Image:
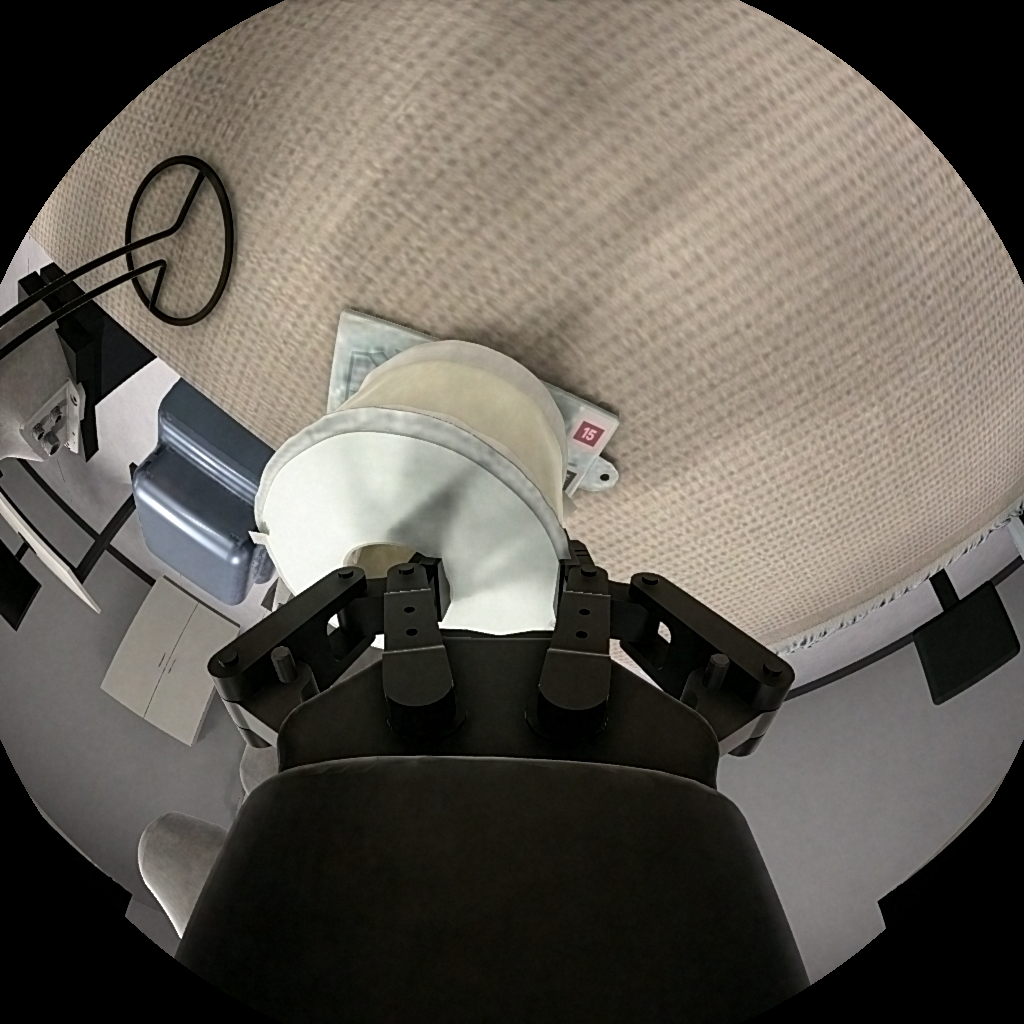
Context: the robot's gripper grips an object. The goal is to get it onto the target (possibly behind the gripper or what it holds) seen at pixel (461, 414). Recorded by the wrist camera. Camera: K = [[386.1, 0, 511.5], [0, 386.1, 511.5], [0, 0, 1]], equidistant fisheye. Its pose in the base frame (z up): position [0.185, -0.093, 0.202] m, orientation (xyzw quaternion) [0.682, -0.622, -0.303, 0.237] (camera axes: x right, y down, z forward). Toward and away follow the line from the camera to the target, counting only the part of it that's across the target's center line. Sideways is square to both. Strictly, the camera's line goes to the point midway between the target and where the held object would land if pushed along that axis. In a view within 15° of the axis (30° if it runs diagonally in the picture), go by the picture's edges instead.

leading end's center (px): (448, 451)
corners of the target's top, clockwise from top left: (338, 310), (625, 421), (564, 506), (325, 417)
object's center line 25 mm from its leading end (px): (436, 474)
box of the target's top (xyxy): [325, 310, 625, 506]
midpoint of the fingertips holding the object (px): (503, 555)
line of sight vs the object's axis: 32 deg
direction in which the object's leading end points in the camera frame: [0.11, -0.61, 0.79]
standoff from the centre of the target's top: 0.0220 m
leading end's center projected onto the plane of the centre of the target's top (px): (456, 430)
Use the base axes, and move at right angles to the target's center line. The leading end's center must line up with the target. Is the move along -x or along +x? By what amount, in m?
0.0117 m +x
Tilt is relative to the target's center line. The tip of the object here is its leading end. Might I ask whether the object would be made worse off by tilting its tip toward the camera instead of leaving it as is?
No
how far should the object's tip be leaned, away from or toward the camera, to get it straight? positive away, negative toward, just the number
-7°
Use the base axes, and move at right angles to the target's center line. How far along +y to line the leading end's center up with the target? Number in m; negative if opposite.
-0.0032
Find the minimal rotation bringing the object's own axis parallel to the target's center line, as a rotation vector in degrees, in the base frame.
[0, -7, 0]
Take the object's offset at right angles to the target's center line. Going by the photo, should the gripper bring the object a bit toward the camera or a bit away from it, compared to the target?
A bit toward the camera, 12.1 mm.
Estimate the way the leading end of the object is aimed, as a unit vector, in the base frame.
[-0.13, 0.01, -0.99]
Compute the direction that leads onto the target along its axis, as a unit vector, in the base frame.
[0.00, 0.00, -1.00]
